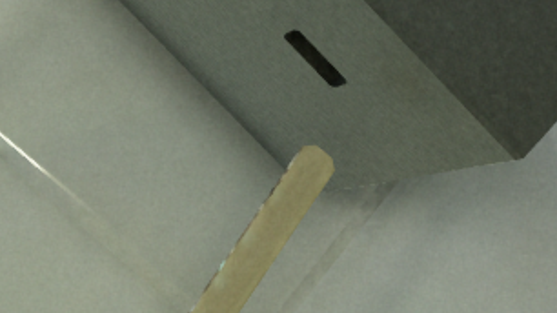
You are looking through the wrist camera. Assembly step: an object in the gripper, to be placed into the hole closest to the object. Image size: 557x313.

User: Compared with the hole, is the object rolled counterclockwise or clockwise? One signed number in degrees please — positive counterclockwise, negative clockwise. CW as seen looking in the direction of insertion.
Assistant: -5

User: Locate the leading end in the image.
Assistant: (322, 152)

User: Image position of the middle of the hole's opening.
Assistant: (314, 58)

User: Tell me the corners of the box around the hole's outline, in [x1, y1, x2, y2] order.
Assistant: [282, 27, 348, 88]

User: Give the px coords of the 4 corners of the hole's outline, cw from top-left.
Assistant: (282, 35), (295, 27), (348, 82), (333, 88)

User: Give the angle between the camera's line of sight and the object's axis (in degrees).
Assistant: 72

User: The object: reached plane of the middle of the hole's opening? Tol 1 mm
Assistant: No

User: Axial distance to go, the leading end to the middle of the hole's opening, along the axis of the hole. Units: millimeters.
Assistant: 9 mm

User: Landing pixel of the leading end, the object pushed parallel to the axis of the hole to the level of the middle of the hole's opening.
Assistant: (367, 104)
